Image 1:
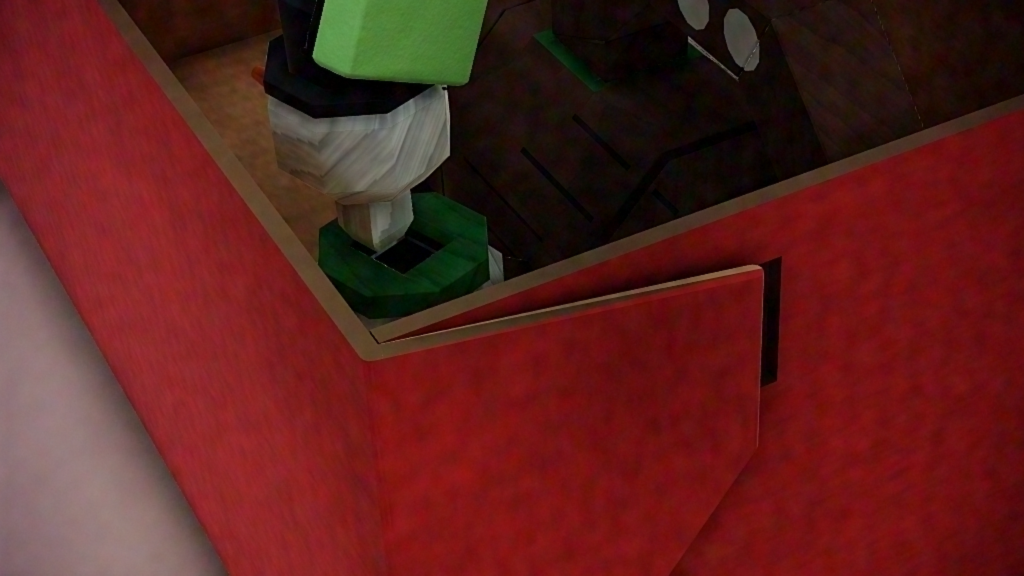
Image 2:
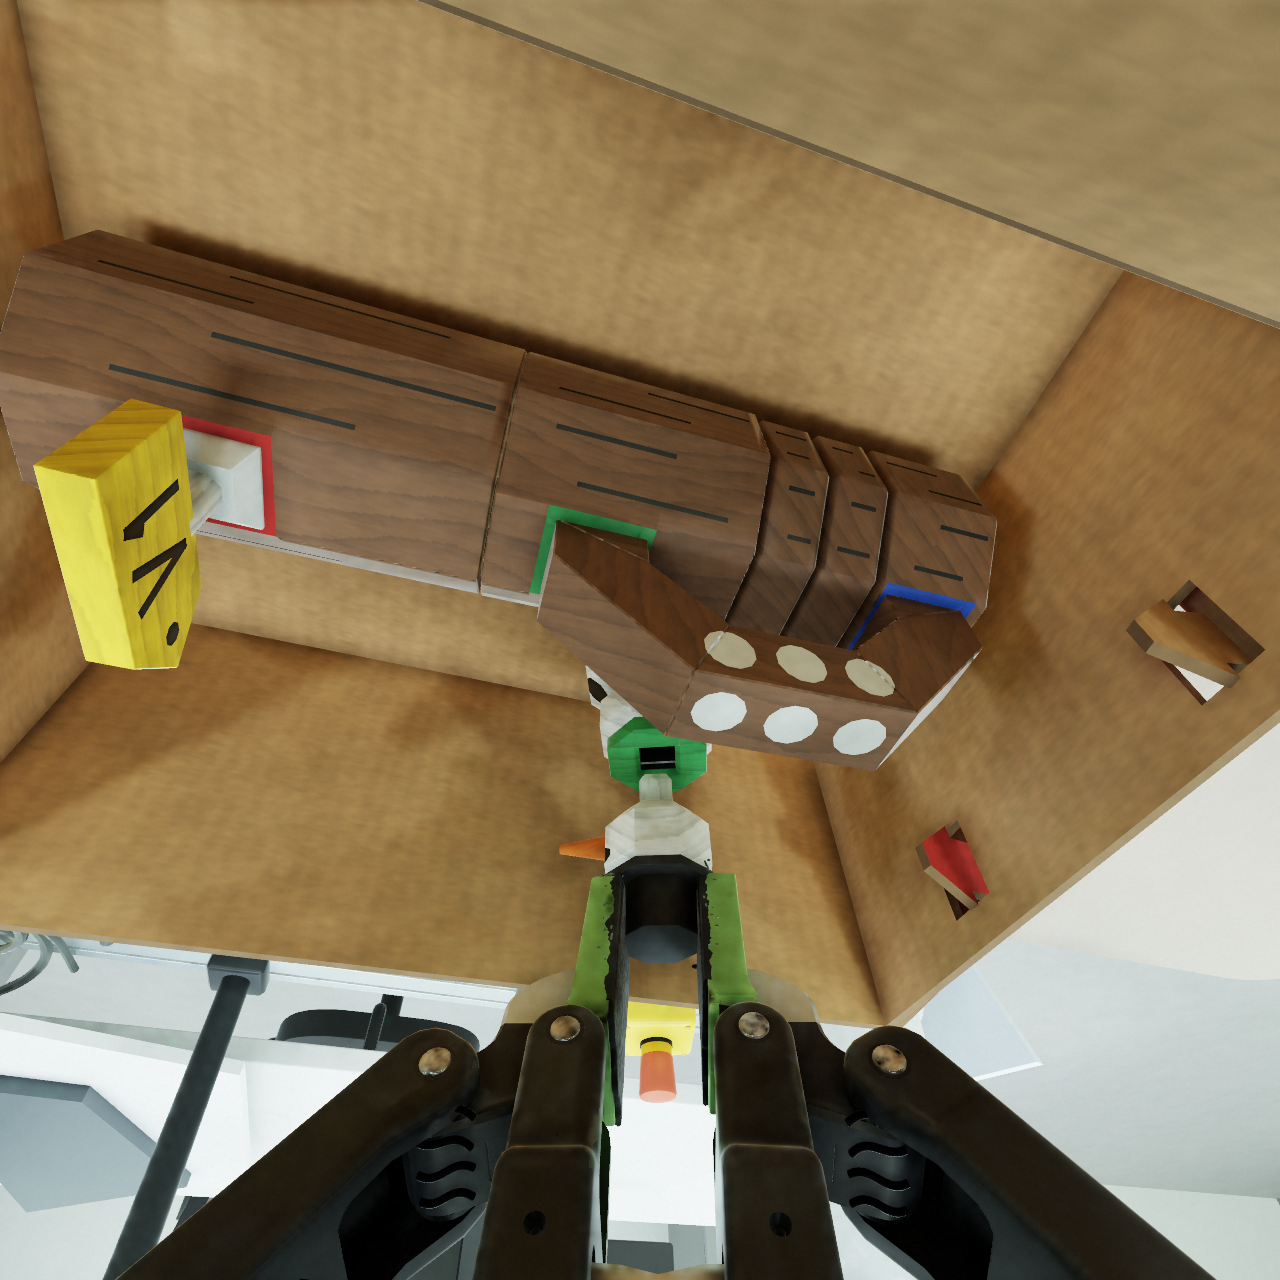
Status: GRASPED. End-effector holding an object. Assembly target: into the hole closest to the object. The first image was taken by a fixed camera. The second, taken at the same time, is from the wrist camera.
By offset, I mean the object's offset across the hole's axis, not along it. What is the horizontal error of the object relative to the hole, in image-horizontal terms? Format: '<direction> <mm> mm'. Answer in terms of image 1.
left 3.4 mm
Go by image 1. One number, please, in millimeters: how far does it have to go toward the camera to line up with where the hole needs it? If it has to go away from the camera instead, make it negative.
-1.9 mm
